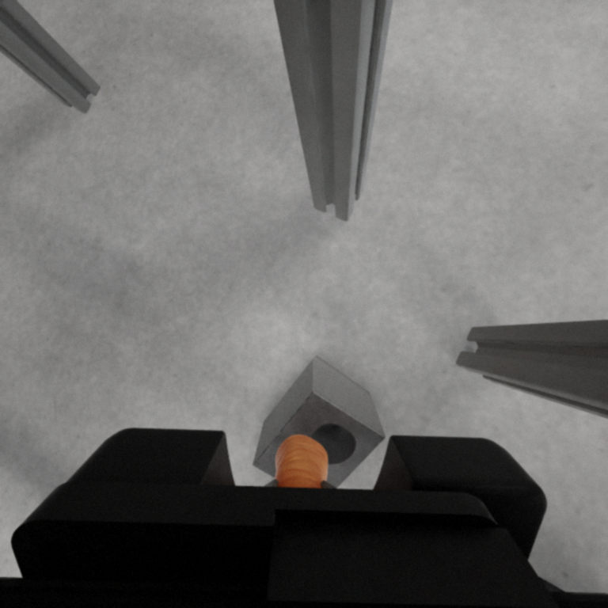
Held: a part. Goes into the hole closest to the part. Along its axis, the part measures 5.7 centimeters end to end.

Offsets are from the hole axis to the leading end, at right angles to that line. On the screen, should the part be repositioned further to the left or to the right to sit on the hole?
It should be repositioned further to the right.
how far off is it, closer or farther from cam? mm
closer, 10.7 mm
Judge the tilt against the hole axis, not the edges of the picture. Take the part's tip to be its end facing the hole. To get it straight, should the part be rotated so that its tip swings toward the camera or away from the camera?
Toward the camera
